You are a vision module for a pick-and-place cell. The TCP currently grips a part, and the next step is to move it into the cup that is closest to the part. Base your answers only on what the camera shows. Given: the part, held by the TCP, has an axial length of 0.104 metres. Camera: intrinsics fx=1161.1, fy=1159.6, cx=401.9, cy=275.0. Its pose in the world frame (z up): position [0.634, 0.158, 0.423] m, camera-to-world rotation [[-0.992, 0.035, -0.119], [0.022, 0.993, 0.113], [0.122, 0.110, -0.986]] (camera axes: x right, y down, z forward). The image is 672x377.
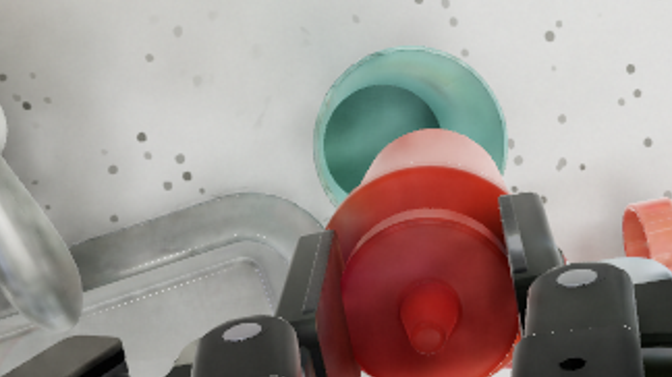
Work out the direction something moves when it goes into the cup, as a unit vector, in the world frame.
[0.00, 0.00, -1.00]

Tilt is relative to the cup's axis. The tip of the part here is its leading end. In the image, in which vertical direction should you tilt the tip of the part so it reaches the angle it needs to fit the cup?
Down

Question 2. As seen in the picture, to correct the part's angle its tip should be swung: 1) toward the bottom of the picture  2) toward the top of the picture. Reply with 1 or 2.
1

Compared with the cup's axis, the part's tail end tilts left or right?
Left

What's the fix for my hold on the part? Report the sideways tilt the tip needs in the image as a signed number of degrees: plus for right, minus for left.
-9°

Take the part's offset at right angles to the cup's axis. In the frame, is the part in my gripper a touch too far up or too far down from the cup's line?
down

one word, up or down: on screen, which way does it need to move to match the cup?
up

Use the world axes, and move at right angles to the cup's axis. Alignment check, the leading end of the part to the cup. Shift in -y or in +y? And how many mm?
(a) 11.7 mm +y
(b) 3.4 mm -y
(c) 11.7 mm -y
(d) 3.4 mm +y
c

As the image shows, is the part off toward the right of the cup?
Yes

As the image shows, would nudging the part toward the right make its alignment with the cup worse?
Yes
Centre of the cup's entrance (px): (411, 145)
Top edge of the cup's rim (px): (412, 49)
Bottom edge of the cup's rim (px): (411, 238)
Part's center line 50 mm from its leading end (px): (431, 249)
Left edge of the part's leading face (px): (363, 196)
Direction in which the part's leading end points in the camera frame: [0.03, -0.25, 0.97]

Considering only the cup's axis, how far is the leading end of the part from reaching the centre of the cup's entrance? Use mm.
Hard to tell when looking along the axis: probably 13 to 43 mm. A side view would settle it.
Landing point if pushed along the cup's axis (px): (416, 193)
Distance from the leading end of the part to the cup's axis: 11.8 mm
